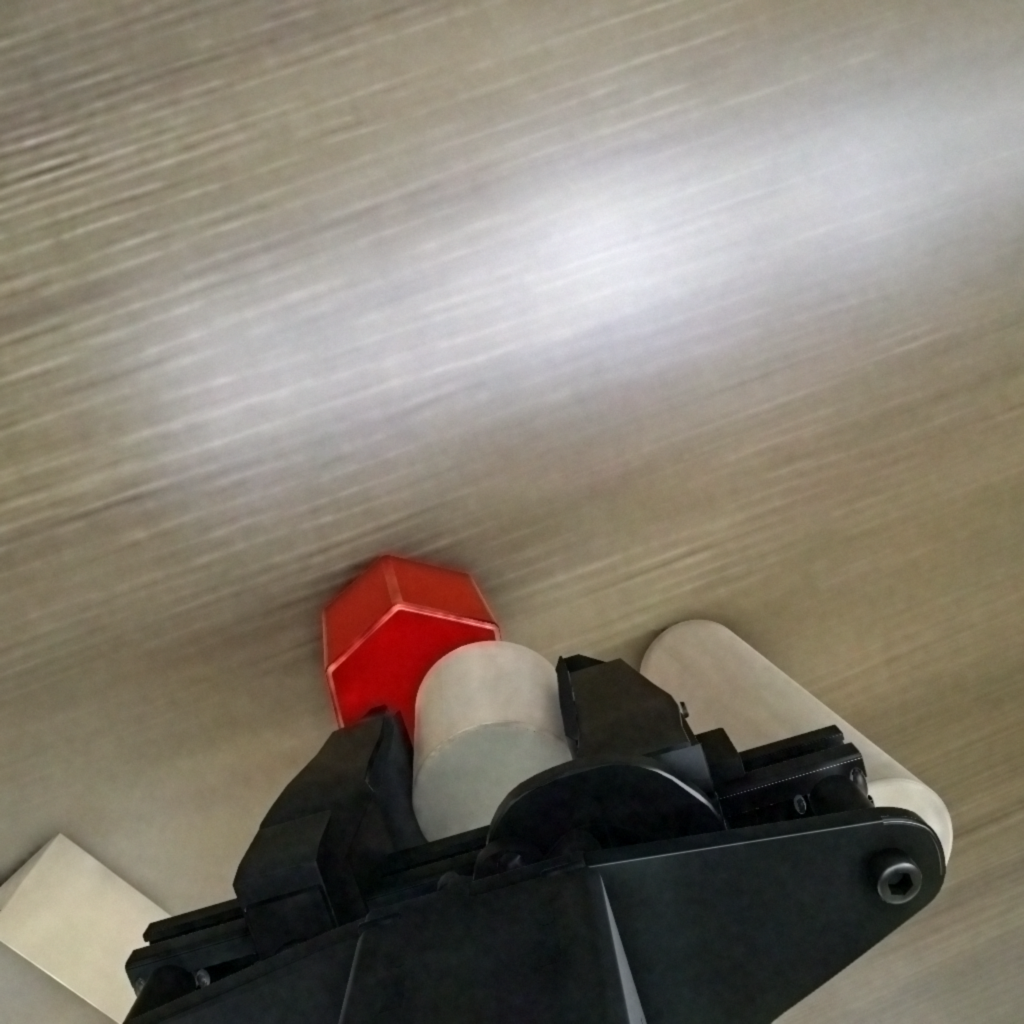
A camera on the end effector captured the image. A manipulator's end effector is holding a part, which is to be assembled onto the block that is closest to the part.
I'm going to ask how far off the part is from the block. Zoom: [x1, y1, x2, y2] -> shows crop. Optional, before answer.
[200, 420, 710, 930]
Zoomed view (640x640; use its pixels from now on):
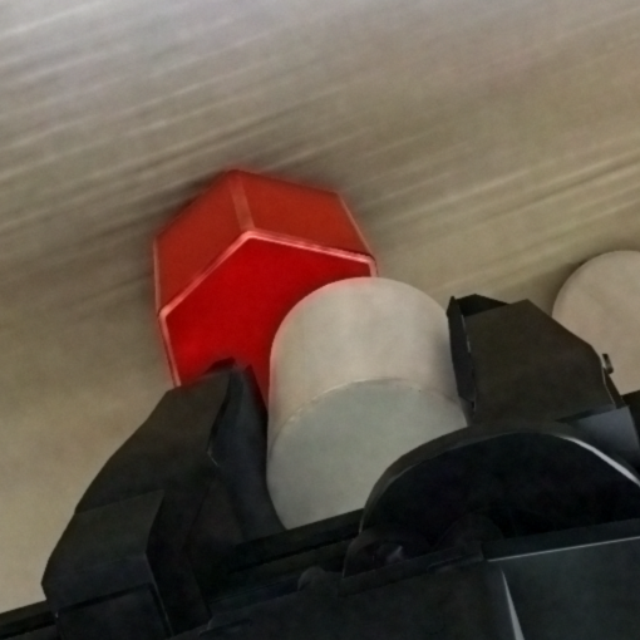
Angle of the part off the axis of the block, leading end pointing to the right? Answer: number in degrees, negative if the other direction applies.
9
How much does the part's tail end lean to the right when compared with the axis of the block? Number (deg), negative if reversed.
-9
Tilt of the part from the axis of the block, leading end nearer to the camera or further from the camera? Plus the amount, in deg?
Nearer, 5°
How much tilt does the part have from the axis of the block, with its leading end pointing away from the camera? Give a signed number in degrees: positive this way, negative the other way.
-5
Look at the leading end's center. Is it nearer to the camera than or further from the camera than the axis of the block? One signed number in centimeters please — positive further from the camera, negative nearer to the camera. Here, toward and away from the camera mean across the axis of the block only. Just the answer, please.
-0.2
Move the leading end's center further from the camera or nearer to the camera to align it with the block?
Further
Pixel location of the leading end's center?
[366, 360]
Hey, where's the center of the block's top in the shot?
[279, 343]
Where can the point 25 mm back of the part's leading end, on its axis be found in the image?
[375, 459]
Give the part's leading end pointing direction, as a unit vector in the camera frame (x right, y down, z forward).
[-0.07, -0.33, 0.94]
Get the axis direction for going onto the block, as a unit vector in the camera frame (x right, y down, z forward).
[-0.19, -0.22, 0.96]
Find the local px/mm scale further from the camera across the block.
5.4
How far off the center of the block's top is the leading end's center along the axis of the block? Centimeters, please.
2.2 cm
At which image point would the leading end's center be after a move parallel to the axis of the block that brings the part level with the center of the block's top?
[345, 307]
